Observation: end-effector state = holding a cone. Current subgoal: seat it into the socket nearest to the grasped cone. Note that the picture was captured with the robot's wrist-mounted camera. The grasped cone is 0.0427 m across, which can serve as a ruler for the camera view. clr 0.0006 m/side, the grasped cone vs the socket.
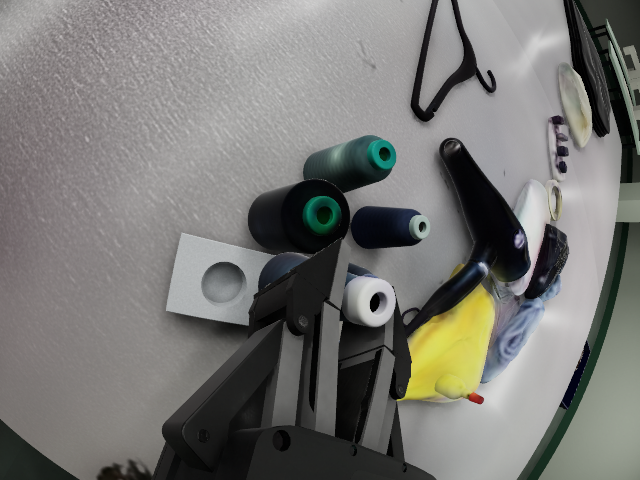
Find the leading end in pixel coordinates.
(288,285)

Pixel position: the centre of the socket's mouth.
(224,284)

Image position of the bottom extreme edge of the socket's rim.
(225,307)

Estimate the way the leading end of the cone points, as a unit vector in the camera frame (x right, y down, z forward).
[-0.48, 0.04, 0.87]

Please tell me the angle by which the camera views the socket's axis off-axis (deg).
12.9°

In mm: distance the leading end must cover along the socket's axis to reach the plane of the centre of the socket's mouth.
Can't tell exactly from nearly end-on: probably 76 to 106 mm. A side view would help.

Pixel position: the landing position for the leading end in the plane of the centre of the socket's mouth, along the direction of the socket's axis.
(251,267)

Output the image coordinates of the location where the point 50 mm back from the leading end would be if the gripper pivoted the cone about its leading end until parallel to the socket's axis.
(323,301)

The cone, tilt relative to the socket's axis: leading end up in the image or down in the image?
down

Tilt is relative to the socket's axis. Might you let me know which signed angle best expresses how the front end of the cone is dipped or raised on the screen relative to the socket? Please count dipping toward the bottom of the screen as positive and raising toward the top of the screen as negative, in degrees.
+4.2°

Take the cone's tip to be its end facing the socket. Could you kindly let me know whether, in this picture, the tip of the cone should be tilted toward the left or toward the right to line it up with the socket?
The tip should be tilted toward the right.

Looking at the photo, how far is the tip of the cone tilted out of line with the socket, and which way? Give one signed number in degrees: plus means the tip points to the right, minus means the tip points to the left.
-2.9°

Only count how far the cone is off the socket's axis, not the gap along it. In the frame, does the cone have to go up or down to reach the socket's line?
It has to go down in the frame.

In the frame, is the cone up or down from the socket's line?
It's up from the line in the frame.

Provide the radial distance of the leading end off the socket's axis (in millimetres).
30.9 mm

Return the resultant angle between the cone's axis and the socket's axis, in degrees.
5.1°
